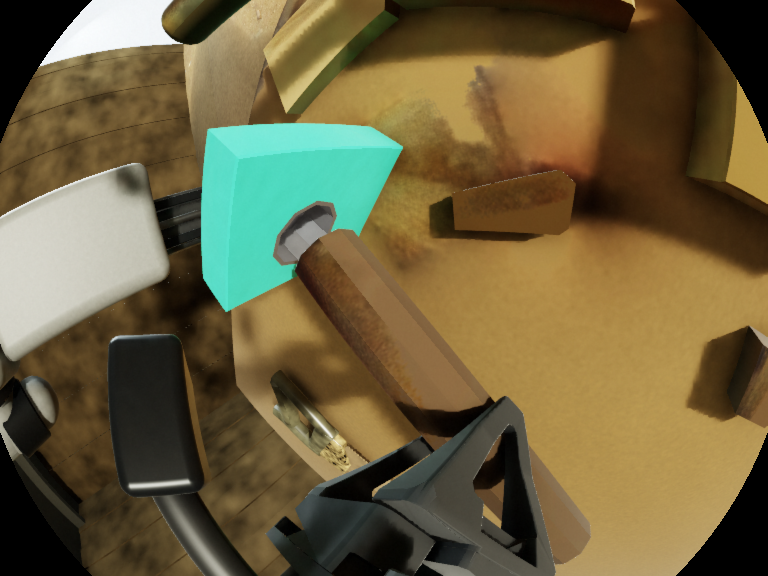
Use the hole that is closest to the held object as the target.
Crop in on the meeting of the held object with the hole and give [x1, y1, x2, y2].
[200, 150, 500, 450]
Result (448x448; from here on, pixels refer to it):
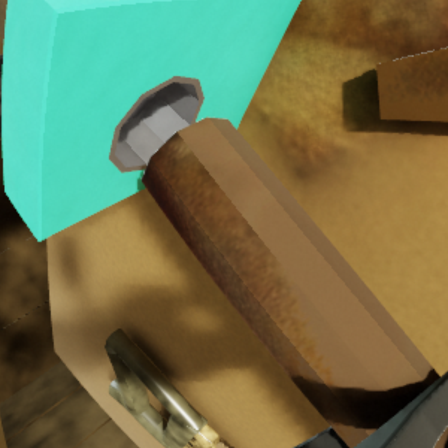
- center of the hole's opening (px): (158, 126)
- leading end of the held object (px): (186, 154)
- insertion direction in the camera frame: [-0.72, -0.67, 0.20]
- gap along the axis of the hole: 14.3 mm
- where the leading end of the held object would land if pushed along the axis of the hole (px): (160, 128)
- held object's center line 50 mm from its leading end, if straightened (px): (297, 259)
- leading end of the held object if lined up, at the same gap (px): (185, 152)
